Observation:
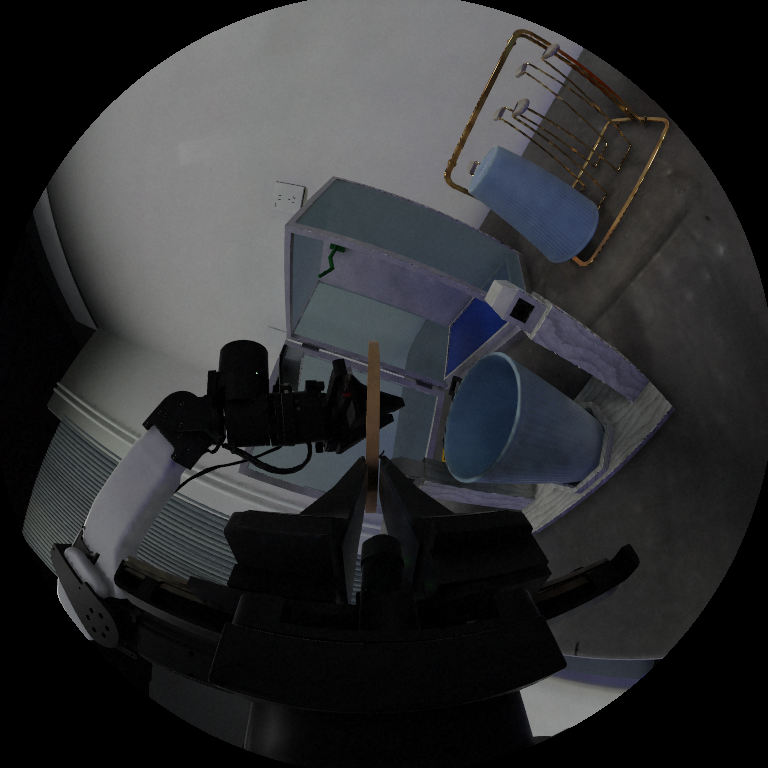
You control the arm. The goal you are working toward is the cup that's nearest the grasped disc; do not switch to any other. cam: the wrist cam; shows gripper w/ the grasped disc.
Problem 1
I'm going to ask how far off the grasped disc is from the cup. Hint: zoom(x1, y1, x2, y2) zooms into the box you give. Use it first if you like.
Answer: zoom(280, 320, 590, 630)
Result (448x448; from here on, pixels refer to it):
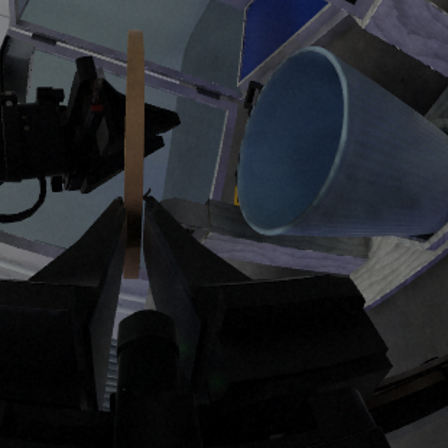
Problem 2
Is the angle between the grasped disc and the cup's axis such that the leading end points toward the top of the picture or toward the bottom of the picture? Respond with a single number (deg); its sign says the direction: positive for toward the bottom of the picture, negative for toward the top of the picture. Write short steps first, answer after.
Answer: Leading end at (138, 154)
10 mm back along its center line: (116, 153)
If it were straight, that would be at (117, 148)
The difference has a component of 6.0 px toward the bottom of the picture
At about 2.19 px/mm, that's 6.0 / 2.19 = 2.7 mm
Its tail end leans asin(2.7 / 10) = 16° that way, so its leading end points toward the top of the picture
=> -16
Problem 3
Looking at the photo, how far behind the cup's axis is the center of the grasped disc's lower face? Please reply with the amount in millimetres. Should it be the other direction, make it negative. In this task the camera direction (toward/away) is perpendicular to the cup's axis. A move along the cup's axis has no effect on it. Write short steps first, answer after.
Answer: Leading end at (138, 154), cup at (282, 137)
Gap along the axis ≈ 51.6 mm
Pushed straight on, it lands at (238, 182)
Its miss has a component of 30.1 px away from the viewer
Scale that way ≈ 1.0 px/mm
Offset = 30.1 / 1.0 = 30.1 mm
=> +30.1
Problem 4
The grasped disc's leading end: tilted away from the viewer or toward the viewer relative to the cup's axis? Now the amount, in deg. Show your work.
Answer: If it were straight, the grasped disc would be seen about 80° from end-on
It's seen about 88° from end-on
Its tail end leans 88 - 80 = 8° away from the viewer, so its leading end points toward the viewer
=> Toward, 8°
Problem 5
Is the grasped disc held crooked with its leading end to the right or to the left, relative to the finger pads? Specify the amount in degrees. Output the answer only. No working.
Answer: Right, 90°
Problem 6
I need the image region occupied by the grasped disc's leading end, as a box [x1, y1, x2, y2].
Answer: [134, 30, 144, 279]
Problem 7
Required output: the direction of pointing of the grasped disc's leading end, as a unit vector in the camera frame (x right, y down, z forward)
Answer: [1.00, 0.03, 0.06]
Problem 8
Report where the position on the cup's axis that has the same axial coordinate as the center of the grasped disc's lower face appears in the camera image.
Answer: (169, 101)
